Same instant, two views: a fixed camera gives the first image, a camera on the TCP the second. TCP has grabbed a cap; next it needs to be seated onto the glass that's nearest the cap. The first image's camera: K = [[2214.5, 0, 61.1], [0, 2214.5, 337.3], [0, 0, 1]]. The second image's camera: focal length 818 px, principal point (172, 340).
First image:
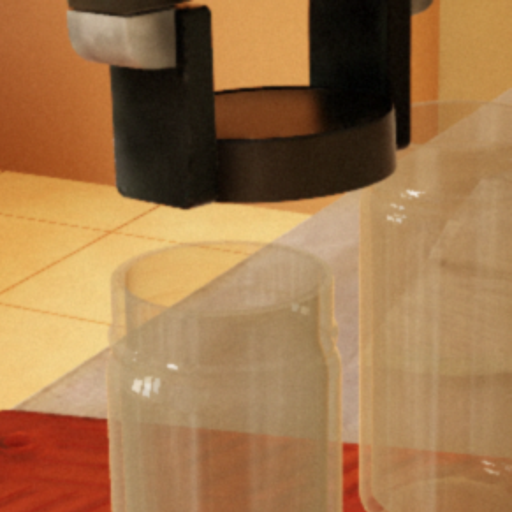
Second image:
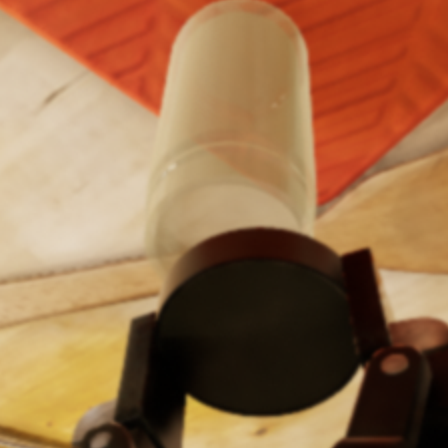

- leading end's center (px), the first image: (266, 172)
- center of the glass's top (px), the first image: (221, 276)
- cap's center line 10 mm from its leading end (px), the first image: (264, 122)
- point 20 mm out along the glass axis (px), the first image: (219, 180)
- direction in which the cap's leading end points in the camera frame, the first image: [0.08, 0.95, 0.29]
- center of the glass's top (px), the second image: (227, 246)
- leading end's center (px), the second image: (259, 312)
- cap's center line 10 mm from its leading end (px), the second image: (259, 338)
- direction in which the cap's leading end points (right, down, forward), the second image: [0.09, -0.66, 0.75]
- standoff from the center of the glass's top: 21.4 mm
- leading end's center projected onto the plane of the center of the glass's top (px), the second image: (260, 257)
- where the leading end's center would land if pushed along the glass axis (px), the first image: (268, 274)
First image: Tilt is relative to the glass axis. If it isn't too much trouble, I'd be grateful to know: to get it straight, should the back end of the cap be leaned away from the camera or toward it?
Toward
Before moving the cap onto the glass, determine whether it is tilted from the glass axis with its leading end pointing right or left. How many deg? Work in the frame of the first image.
2° right
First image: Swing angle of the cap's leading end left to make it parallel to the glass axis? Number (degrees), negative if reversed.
2
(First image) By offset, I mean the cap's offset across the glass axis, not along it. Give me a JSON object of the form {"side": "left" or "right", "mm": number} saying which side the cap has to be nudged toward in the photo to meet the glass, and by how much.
{"side": "left", "mm": 9.3}
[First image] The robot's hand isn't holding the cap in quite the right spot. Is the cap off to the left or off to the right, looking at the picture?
It's off to the right.
